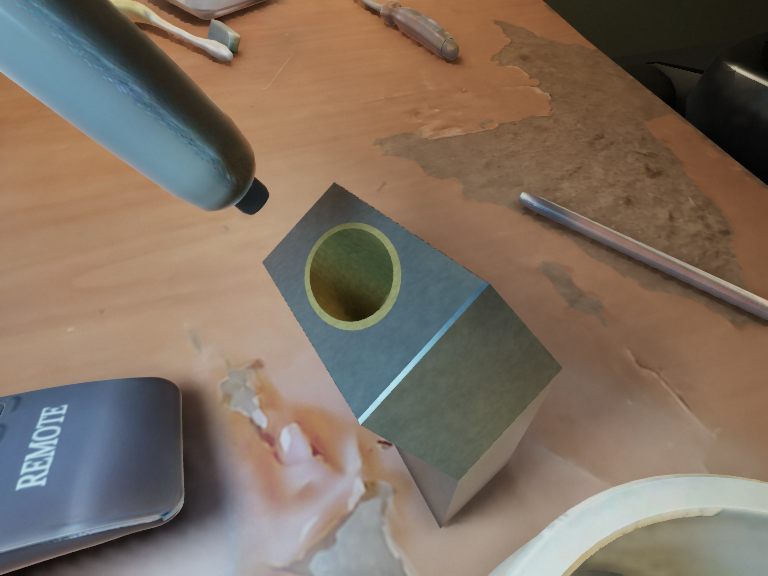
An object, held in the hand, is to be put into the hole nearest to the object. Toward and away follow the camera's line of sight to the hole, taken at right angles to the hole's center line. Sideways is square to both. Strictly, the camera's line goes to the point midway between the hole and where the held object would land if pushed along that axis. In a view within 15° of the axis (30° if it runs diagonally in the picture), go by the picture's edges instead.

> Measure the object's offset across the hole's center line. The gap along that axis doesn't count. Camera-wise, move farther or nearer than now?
Nearer
